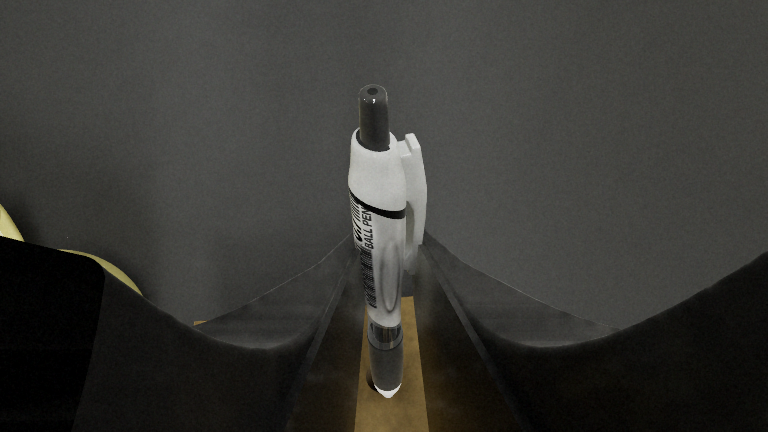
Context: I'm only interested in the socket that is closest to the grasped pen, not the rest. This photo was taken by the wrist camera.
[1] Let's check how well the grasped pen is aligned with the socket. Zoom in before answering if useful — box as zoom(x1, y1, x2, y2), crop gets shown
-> zoom(340, 312, 460, 432)
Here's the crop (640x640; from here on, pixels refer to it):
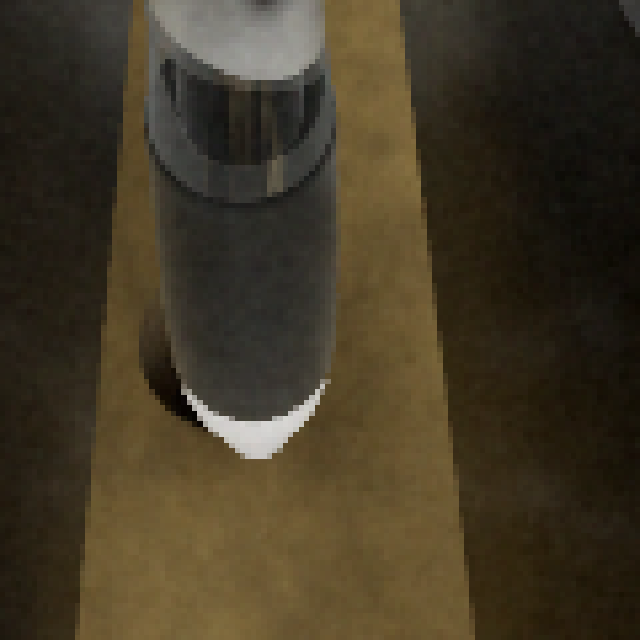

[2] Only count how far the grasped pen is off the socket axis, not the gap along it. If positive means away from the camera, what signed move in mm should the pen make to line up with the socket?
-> +6.7 mm

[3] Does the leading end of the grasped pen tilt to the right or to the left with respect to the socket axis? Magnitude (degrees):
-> 1° left

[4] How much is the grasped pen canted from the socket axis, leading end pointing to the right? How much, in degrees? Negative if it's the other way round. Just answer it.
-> -1

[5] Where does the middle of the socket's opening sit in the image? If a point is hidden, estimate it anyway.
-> [228, 340]

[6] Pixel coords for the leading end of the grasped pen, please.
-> [257, 431]

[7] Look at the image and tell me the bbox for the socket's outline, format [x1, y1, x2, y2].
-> [139, 253, 318, 431]

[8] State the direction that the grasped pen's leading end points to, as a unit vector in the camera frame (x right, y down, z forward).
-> [0.02, 0.61, 0.79]

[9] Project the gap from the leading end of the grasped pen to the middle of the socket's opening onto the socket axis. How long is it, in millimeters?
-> 0.1 mm

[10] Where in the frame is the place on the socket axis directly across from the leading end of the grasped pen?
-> [228, 340]

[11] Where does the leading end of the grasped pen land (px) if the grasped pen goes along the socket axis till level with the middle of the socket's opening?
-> [257, 431]

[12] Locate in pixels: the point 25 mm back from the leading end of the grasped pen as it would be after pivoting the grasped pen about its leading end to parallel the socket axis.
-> [241, 302]
